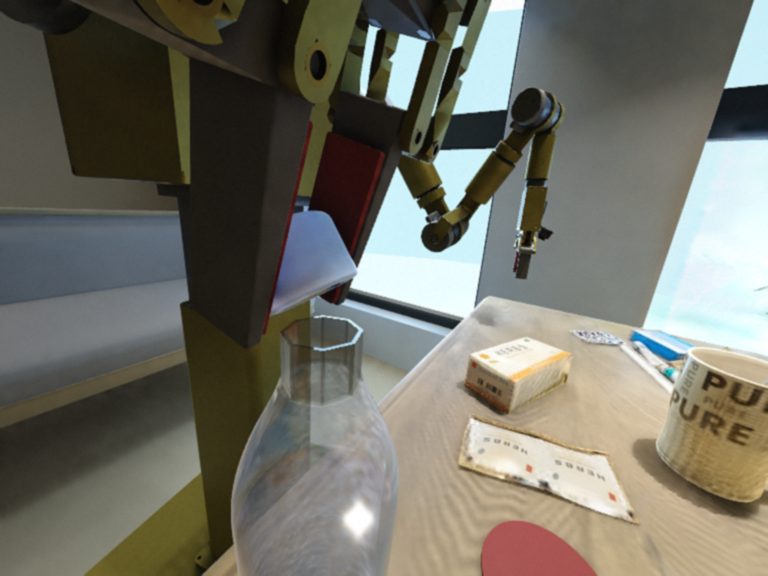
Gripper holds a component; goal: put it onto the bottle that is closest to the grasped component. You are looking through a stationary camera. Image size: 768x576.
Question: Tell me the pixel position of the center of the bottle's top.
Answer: (322, 330)
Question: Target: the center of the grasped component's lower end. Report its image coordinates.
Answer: (314, 296)
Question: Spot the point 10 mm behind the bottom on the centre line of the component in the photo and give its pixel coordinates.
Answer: (300, 267)
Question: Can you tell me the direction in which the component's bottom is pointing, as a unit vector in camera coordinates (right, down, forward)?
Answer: [0.43, 0.90, 0.03]
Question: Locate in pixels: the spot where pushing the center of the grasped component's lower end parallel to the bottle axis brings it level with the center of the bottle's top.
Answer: (314, 328)
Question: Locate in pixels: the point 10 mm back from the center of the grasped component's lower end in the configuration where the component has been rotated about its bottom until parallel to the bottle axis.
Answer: (314, 265)
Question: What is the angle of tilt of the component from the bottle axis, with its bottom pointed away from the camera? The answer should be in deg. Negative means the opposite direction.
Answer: -20.5
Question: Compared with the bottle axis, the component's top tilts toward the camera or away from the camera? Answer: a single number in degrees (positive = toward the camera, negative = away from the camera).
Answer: -20.5
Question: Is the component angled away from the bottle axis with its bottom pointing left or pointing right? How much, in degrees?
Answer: 26.4° right
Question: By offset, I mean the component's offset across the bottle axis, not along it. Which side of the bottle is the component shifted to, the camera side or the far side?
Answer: The far side, 1.8 mm.
